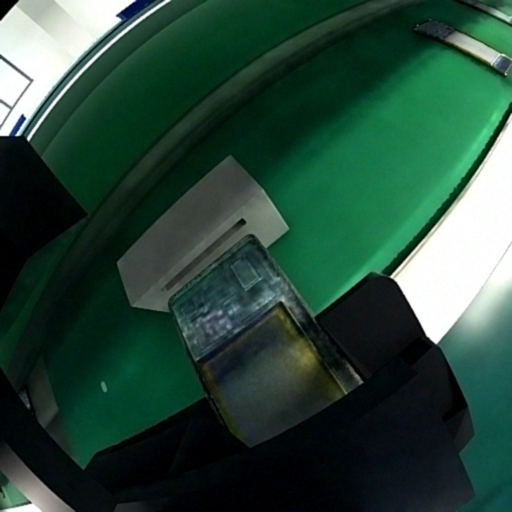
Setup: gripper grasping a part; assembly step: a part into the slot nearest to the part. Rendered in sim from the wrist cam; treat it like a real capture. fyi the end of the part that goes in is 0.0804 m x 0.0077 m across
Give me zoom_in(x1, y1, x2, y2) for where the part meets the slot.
zoom_in(90, 212, 390, 512)
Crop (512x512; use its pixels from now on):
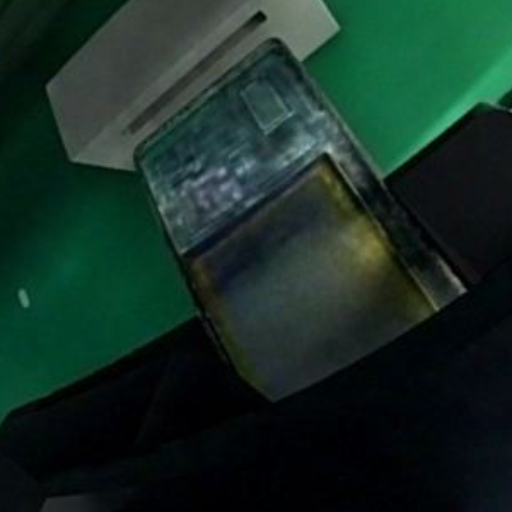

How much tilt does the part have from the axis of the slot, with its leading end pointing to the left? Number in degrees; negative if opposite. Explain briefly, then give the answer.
Leading end at (202, 97)
50 mm back along its center line: (257, 199)
If it were straight, that would be at (265, 201)
The difference has a component of 6.3 px to the left
At about 2.8 px/mm, that's 6.3 / 2.8 = 2.2 mm
Its tail end leans asin(2.2 / 50) = 3° that way, so its leading end points to the right
Answer: -3

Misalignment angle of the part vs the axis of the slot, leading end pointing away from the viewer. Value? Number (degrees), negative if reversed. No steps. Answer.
+7

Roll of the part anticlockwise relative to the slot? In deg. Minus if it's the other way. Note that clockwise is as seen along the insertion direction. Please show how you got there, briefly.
Across its leading end, its midline runs from (137, 151) to (275, 38)
Matched to the slot, that would run from (139, 151) to (274, 37)
So it's rolled about 2° clockwise
Answer: -2
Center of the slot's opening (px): (189, 78)
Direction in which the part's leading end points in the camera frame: [-0.48, -0.69, 0.55]
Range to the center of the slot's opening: 18.0 cm
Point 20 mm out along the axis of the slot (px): (211, 115)
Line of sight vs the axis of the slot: 58°
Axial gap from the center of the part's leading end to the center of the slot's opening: 9.9 mm
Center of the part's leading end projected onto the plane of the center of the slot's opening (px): (192, 79)
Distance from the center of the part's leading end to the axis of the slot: 2.3 mm
